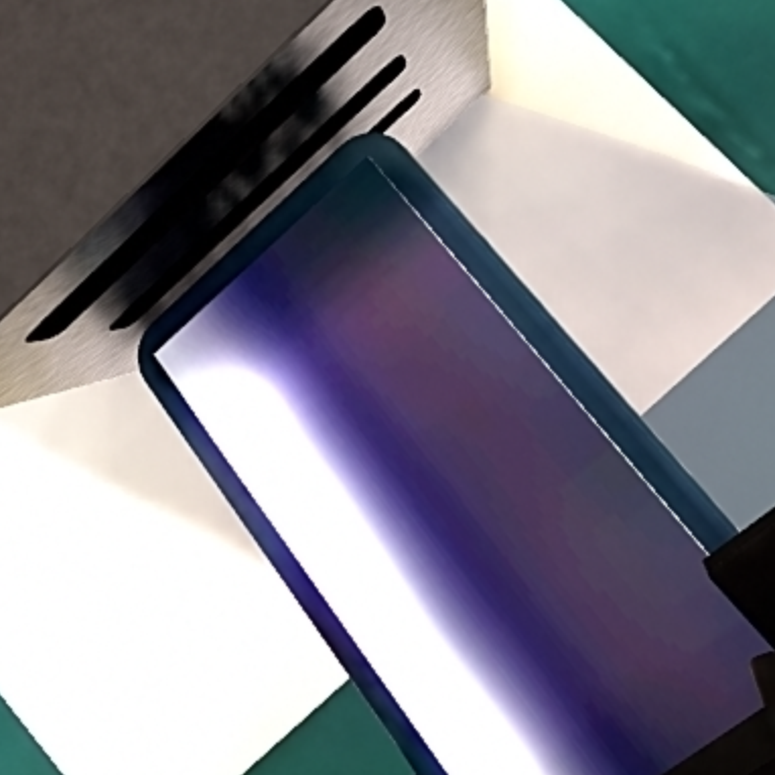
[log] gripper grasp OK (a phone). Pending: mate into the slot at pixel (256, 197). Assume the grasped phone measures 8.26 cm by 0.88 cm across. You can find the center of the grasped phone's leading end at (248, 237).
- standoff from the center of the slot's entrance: 1.2 mm
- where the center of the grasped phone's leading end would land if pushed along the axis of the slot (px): (244, 233)

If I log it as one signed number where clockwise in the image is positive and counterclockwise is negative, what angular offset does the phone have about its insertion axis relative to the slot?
-3.8°

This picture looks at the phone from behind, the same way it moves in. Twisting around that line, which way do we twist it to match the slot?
Clockwise.

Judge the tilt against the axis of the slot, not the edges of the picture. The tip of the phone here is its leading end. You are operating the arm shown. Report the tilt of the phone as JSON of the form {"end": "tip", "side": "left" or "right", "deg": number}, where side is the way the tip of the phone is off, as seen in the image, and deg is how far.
{"end": "tip", "side": "right", "deg": 2.6}

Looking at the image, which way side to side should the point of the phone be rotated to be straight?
Left

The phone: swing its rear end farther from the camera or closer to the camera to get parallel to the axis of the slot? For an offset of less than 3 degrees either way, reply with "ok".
farther

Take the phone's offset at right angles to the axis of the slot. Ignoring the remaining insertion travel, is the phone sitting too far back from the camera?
Yes.

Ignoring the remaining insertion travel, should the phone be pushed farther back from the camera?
No.
